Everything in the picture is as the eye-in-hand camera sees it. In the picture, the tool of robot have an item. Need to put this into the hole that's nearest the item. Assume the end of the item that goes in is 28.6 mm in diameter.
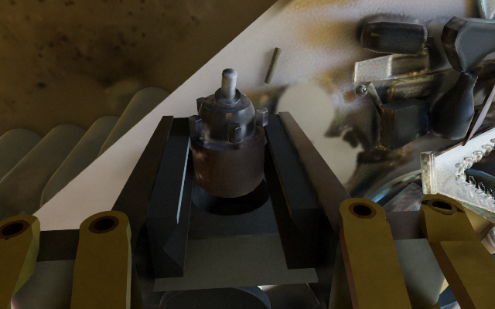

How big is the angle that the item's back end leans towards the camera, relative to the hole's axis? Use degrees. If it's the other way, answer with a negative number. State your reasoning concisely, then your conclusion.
If it were straight, the item would be seen about 59° from end-on
It's seen about 53° from end-on
Its back end leans 59 - 53 = 6° closer to the camera, so its leading end points farther from the camera
Answer: 6
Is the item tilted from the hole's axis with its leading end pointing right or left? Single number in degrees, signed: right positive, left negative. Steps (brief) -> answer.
Leading end at x=229, y=177
30 mm back along its center line: x=226, y=114
If it were straight, that would be at x=226, y=111
The difference has a component of 0.5 px right
At about 2.63 px/mm, that's 0.5 / 2.63 = 0.2 mm
Its back end leans asin(0.2 / 30) = 0° that way
Answer: 0
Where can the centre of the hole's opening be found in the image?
x=230, y=191
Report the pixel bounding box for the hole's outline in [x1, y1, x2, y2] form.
[190, 171, 270, 215]
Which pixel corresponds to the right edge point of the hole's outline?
x=270, y=189
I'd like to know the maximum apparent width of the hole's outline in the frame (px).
80 px
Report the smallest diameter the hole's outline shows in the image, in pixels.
44 px
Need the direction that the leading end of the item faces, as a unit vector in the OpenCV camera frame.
[0.01, 0.83, 0.55]
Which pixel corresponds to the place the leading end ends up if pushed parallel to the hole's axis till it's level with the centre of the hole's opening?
x=230, y=191
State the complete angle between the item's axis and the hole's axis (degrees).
6 degrees
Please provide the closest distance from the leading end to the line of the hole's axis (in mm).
0.3 mm
